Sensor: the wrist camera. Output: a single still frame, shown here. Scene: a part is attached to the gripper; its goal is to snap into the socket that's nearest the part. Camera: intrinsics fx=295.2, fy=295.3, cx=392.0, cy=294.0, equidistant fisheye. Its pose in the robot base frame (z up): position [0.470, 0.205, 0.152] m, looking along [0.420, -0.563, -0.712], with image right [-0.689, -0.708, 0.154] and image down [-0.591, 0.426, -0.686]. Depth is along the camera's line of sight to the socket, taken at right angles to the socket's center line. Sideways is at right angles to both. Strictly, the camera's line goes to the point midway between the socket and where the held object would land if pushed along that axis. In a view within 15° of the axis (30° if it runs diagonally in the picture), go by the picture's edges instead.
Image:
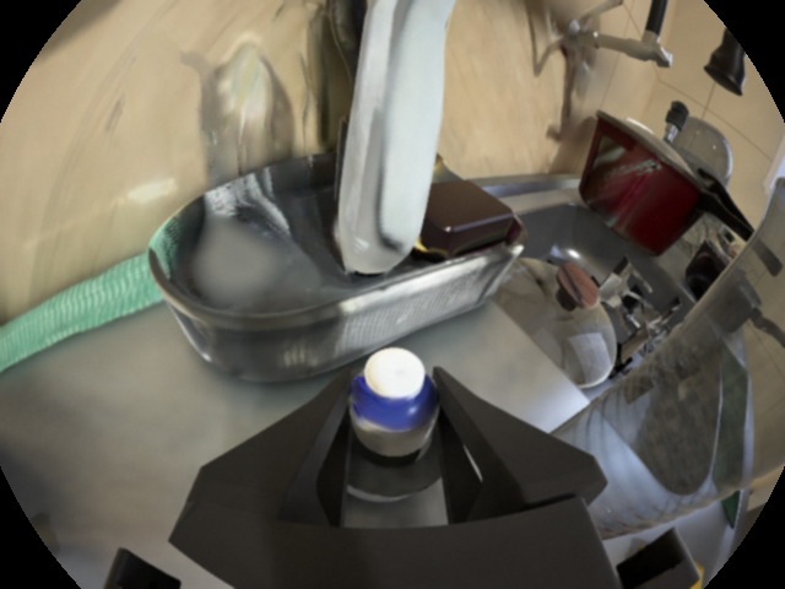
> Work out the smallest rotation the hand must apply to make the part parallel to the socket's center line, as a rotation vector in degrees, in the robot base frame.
[1, -9, 0]
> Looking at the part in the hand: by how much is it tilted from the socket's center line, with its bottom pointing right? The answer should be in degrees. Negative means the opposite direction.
9.0
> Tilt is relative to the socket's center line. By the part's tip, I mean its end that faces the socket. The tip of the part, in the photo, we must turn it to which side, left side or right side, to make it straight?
left
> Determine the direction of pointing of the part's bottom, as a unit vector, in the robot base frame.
[-0.16, -0.02, -0.99]
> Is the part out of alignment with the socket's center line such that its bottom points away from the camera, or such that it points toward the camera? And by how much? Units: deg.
Toward, 2.3°
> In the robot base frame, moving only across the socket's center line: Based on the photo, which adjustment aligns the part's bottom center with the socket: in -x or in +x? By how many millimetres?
+x, 0.1 mm
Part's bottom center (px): (393, 418)
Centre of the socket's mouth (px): (390, 425)
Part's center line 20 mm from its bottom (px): (395, 392)
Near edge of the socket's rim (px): (371, 463)
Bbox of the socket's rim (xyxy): [345, 386, 433, 467]
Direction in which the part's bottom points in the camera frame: [-0.02, 0.76, 0.65]
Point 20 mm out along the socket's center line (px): (398, 408)
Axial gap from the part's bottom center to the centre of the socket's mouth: 9.4 mm
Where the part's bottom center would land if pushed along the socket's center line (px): (389, 425)
